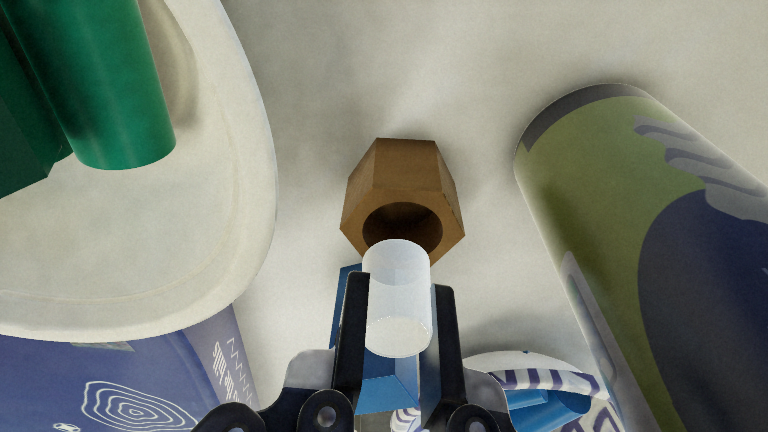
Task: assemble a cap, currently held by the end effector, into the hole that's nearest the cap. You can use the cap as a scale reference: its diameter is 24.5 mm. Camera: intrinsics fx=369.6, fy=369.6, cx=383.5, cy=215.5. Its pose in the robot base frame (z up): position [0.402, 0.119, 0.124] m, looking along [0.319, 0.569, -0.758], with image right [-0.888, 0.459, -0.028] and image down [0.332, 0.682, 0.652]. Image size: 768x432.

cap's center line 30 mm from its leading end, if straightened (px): (395, 338)
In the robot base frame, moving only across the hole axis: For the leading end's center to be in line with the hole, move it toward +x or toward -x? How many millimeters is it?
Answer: -x, 8.3 mm
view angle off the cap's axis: 44 degrees
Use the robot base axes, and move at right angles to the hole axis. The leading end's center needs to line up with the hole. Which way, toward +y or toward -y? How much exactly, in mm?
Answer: -y, 11.7 mm
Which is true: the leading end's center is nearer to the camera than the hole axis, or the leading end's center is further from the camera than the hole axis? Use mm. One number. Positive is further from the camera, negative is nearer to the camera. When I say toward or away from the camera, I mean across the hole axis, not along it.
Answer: 14.2
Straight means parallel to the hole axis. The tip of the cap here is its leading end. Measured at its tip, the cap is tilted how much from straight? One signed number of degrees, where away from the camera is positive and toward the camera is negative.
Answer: +4°
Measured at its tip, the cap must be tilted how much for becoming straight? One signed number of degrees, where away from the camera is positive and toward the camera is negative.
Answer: -4°
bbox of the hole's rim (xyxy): [362, 201, 442, 260]
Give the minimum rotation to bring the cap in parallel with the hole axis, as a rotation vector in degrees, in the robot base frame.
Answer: [-3, 2, 0]
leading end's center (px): (395, 264)
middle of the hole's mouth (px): (402, 233)
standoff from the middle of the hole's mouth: 1.4 mm
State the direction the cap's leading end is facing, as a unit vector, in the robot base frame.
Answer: [0.04, 0.05, -1.00]
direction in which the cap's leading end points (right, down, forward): [0.02, -0.60, 0.80]
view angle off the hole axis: 43 degrees
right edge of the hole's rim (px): (443, 233)
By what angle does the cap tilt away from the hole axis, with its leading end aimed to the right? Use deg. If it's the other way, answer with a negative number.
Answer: -1
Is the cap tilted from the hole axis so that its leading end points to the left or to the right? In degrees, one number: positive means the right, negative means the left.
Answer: -1
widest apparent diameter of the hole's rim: 81 px
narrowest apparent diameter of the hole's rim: 59 px
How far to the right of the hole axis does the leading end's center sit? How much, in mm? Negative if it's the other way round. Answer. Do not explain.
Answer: -2.4
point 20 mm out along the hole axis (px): (403, 278)
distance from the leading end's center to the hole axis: 14.4 mm
